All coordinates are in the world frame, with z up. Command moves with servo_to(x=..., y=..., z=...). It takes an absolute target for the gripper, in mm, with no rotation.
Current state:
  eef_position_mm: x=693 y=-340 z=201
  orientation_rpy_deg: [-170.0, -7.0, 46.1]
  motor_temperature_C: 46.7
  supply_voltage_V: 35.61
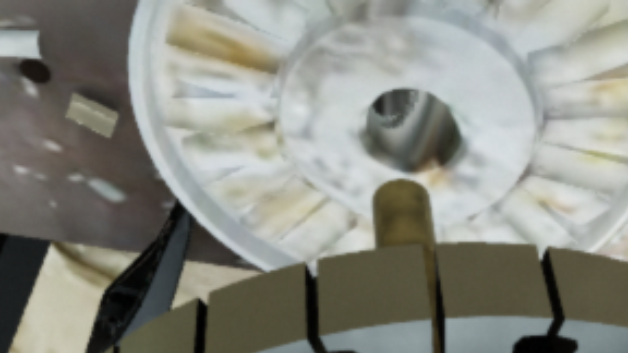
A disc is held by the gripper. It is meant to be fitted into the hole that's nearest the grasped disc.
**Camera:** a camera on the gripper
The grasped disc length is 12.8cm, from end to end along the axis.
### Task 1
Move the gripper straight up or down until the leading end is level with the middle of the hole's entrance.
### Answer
servo_to(x=693, y=-340, z=168)
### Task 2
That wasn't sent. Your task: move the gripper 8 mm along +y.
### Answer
servo_to(x=693, y=-332, z=201)
